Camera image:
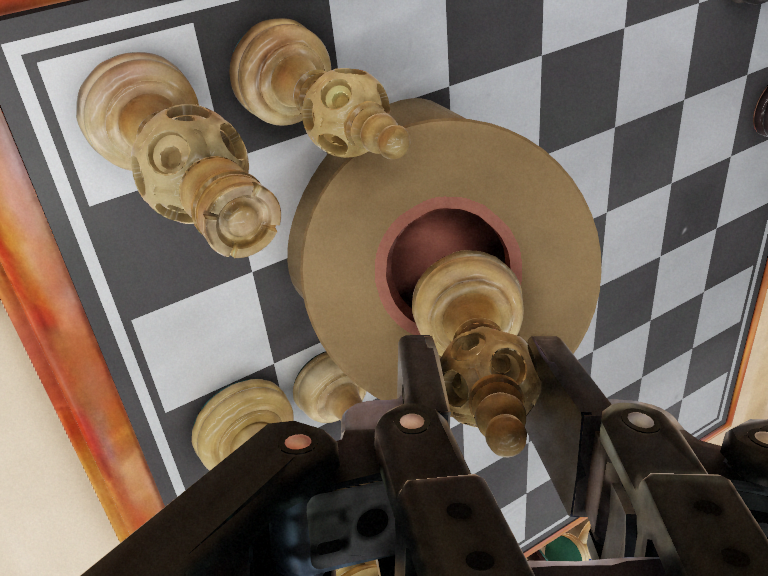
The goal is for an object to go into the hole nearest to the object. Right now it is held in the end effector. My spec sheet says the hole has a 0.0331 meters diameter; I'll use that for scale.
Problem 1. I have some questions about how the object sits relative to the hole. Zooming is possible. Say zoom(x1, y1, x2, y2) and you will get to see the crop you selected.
zoom(338, 146, 768, 576)
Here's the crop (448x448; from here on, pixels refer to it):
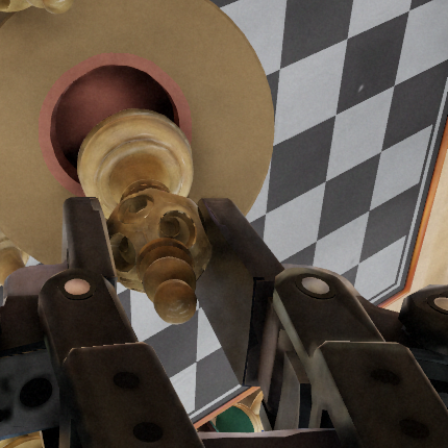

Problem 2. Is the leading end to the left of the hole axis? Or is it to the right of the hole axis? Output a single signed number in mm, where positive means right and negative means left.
+4.9

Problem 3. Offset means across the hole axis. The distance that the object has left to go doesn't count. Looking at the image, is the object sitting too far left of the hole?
No

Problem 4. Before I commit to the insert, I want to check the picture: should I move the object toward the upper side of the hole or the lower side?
Move it toward the upper side in the picture.

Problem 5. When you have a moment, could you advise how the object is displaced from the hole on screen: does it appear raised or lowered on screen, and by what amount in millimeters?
Lowered, 7.5 mm

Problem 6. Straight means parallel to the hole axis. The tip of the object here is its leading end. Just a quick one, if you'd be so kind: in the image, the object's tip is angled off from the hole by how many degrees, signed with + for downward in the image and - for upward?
-14°

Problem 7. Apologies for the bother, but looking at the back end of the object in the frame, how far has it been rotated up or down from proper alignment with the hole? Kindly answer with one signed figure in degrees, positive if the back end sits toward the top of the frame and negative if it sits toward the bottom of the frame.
-14°

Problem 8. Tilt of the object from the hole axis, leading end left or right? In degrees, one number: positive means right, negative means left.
-5

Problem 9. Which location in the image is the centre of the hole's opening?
(115, 130)

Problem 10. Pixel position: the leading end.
(134, 162)

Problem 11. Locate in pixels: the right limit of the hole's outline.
(181, 130)

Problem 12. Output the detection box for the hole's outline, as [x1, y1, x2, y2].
[50, 65, 179, 194]

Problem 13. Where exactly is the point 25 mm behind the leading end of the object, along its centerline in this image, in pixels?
(147, 203)

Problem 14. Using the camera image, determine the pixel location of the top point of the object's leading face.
(136, 106)

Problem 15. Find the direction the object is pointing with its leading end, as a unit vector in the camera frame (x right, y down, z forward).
[-0.01, -0.35, 0.94]

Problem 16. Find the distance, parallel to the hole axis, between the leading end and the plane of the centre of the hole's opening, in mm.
Can't tell exactly from nearly end-on: probably 2 to 24 mm. A side view would settle it.

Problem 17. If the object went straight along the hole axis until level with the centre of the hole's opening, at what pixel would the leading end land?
(133, 159)
